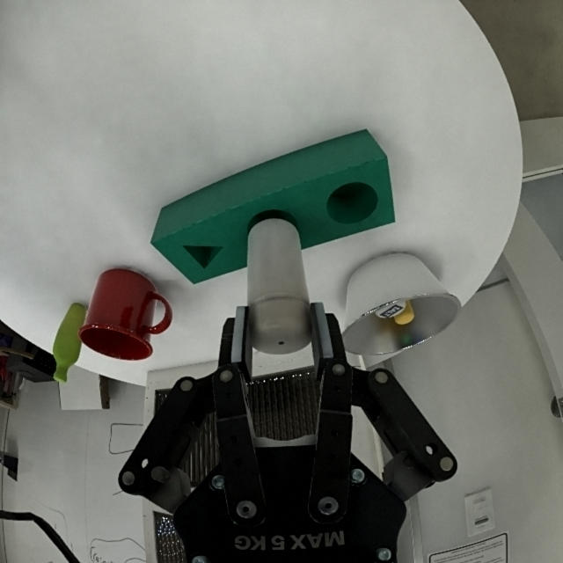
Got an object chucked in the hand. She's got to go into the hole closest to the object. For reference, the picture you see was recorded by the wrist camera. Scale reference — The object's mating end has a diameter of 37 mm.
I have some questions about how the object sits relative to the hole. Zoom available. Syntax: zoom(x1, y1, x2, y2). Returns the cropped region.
zoom(150, 170, 360, 380)
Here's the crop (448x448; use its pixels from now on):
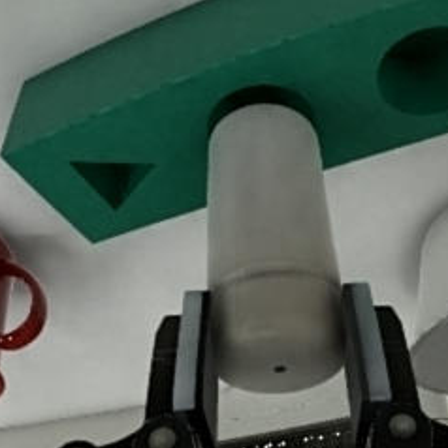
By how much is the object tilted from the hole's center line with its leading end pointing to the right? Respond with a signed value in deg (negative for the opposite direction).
0
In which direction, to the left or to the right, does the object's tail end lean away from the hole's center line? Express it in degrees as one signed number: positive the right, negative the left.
0
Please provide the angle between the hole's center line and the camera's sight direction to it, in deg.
43
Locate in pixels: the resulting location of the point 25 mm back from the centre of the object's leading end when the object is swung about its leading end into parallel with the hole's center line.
(267, 198)
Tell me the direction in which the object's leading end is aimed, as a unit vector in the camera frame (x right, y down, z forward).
[-0.06, -0.76, 0.65]
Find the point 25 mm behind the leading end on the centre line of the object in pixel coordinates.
(266, 195)
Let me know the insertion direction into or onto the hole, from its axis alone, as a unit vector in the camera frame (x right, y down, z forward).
[-0.07, -0.80, 0.59]
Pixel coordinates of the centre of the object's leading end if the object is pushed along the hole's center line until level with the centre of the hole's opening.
(261, 123)
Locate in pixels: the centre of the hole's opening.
(262, 127)
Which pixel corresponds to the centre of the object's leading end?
(263, 143)
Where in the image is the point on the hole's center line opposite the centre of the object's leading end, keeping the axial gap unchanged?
(263, 146)
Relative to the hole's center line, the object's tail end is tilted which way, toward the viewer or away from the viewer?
toward
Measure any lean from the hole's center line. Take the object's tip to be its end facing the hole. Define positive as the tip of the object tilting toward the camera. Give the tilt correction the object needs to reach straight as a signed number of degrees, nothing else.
4
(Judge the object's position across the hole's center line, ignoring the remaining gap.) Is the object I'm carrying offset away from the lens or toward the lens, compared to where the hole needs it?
It's offset toward the lens.
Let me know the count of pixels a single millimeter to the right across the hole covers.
2.8
